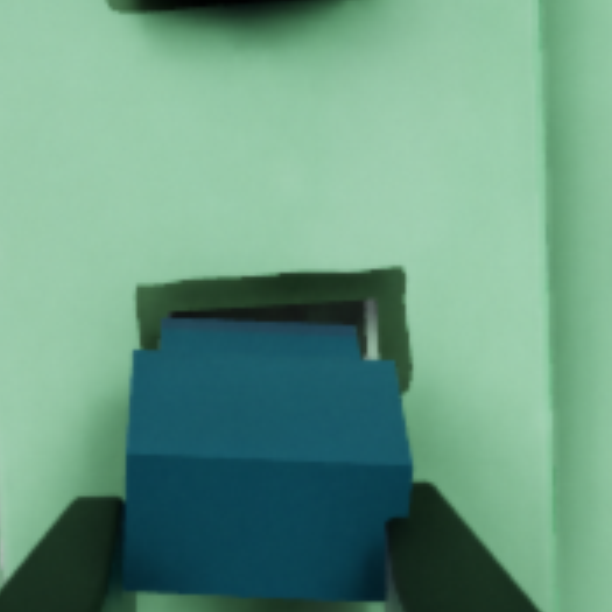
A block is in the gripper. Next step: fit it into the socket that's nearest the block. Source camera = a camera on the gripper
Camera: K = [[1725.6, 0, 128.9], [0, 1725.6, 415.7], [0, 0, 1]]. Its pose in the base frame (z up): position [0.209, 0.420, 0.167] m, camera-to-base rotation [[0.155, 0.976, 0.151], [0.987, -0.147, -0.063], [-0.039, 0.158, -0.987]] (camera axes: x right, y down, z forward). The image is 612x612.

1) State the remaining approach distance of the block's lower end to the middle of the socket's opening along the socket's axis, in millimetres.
Can't tell exactly when looking along the axis: roughly 0 to 10 mm. A look from the side would settle it.
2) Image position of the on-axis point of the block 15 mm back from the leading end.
(260, 450)
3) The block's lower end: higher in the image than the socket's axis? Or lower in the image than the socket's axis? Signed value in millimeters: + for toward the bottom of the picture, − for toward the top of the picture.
0
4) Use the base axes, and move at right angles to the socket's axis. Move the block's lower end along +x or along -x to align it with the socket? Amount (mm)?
1 mm +x
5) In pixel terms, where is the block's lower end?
(255, 362)
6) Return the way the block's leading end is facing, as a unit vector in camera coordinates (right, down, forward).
[0.04, -0.50, 0.87]
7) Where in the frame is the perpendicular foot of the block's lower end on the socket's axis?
(275, 364)
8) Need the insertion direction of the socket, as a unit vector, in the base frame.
[0.00, 0.00, -1.00]
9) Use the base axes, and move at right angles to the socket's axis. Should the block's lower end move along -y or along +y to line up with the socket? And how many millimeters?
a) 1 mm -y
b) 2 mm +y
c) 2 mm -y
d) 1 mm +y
b
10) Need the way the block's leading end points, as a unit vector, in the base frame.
[-0.35, 0.06, -0.94]
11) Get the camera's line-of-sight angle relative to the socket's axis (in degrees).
8
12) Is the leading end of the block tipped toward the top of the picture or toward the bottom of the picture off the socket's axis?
up
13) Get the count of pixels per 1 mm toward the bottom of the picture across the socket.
11.2
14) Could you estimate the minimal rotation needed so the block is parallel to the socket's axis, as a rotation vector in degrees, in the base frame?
[-3, -20, 0]
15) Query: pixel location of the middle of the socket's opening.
(274, 361)
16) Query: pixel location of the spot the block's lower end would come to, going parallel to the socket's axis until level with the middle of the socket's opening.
(255, 358)
